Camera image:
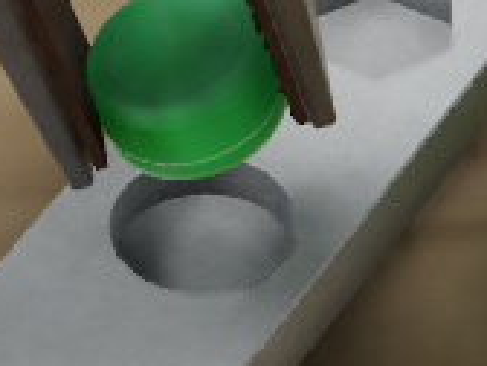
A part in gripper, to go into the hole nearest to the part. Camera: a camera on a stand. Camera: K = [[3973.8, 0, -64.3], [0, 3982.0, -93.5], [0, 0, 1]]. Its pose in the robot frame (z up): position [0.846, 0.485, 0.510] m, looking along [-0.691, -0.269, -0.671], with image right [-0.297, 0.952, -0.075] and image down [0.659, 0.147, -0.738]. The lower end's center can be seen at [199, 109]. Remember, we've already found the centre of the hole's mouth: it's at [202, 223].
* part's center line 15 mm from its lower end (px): [173, 46]
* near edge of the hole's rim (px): [205, 293]
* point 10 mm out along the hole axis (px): [200, 180]
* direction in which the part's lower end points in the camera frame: [0.31, 0.69, 0.66]

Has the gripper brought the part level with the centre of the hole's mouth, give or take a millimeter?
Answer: no
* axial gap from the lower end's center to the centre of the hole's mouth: 29.0 mm
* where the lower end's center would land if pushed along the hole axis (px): [204, 234]
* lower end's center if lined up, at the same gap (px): [197, 97]
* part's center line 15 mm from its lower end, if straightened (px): [196, 41]

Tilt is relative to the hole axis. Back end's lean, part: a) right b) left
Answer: b

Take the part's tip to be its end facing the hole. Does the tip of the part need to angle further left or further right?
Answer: Further left

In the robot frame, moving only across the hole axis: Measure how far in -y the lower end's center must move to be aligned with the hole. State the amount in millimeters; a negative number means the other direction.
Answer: 1.0

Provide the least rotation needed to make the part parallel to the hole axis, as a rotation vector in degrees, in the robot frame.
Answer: [-12, -5, 0]

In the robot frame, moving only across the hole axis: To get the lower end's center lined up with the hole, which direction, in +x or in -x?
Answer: -x

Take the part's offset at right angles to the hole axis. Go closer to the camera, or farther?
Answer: Farther.

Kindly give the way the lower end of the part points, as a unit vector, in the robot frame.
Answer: [-0.09, 0.22, -0.97]
